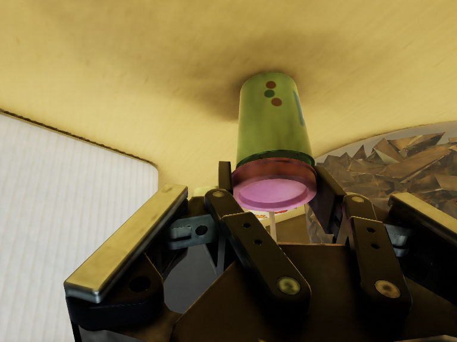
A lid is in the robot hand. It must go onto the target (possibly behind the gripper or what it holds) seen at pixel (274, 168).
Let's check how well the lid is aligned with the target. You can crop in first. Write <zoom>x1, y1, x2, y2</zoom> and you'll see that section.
<zoom>180, 90, 330, 240</zoom>
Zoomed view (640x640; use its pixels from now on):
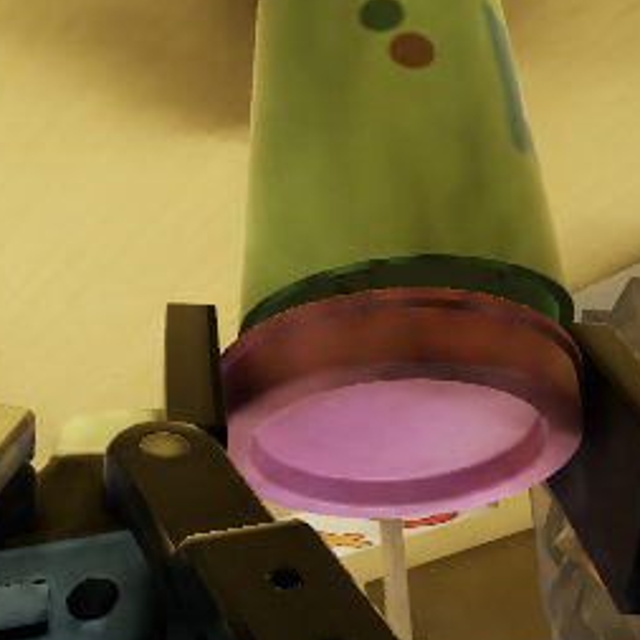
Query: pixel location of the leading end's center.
(391, 387)
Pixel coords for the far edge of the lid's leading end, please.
(398, 463)
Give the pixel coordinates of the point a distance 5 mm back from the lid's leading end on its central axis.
(393, 421)
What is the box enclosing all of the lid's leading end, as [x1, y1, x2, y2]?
[206, 286, 582, 464]
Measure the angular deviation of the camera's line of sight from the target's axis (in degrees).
66
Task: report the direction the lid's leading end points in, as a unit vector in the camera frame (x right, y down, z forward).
[0.00, -0.87, 0.50]
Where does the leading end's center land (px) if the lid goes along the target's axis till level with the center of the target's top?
(386, 334)
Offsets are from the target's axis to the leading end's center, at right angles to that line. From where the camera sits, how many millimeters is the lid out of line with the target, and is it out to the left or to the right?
2.2 mm, to the left
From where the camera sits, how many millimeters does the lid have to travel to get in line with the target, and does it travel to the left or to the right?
2.2 mm, to the right
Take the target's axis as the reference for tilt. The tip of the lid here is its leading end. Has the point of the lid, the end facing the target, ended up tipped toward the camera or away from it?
Away from it
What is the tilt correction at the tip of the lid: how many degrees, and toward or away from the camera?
6° toward the camera
